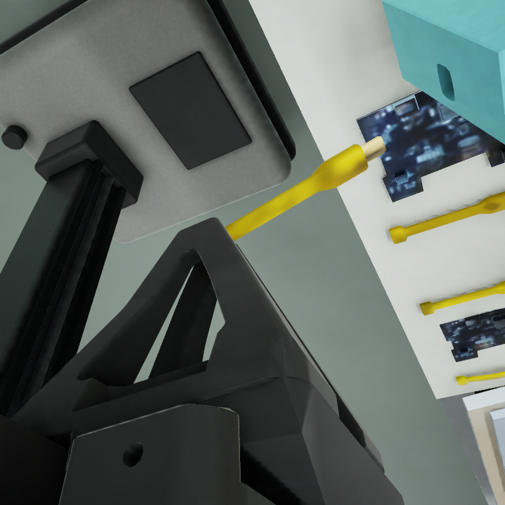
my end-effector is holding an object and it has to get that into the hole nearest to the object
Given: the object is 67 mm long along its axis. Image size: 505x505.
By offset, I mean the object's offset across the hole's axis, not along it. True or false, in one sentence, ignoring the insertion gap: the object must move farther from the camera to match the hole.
False, it must not move farther from the camera.

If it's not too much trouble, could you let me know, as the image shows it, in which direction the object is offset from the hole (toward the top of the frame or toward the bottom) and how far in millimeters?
Toward the bottom of the frame, 5 mm
